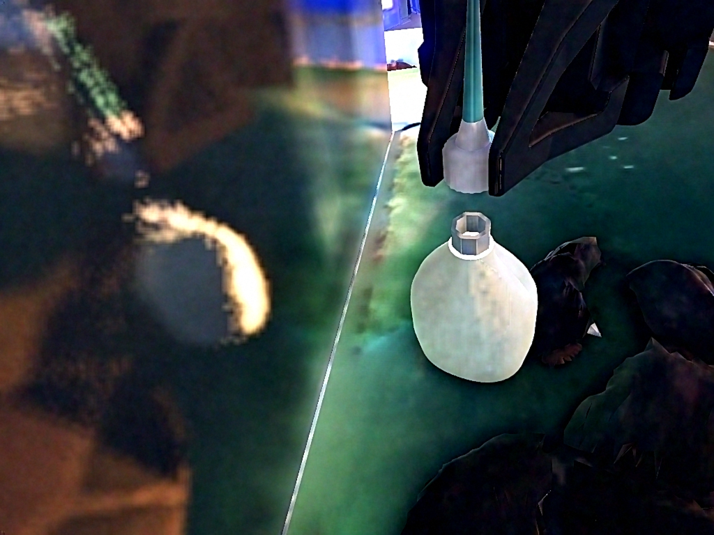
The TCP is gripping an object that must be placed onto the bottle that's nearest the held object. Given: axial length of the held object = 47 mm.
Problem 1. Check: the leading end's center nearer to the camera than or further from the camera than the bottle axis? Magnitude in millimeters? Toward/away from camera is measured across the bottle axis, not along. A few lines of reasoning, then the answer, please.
Leading end at (472, 175), bottle at (470, 225)
Gap along the axis ≈ 17.4 mm
Pushed straight on, it lands at (472, 219)
Its miss has a component of 5.8 px further from the camera
Scale that way ≈ 2.26 px/mm
Offset = 5.8 / 2.26 = 2.6 mm
Final answer: Further, 2.6 mm
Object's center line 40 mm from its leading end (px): (473, 26)
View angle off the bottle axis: 45°
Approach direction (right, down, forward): [0.21, 0.63, 0.75]
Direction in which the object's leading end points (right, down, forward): [0.20, 0.63, 0.75]
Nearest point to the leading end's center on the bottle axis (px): (470, 181)
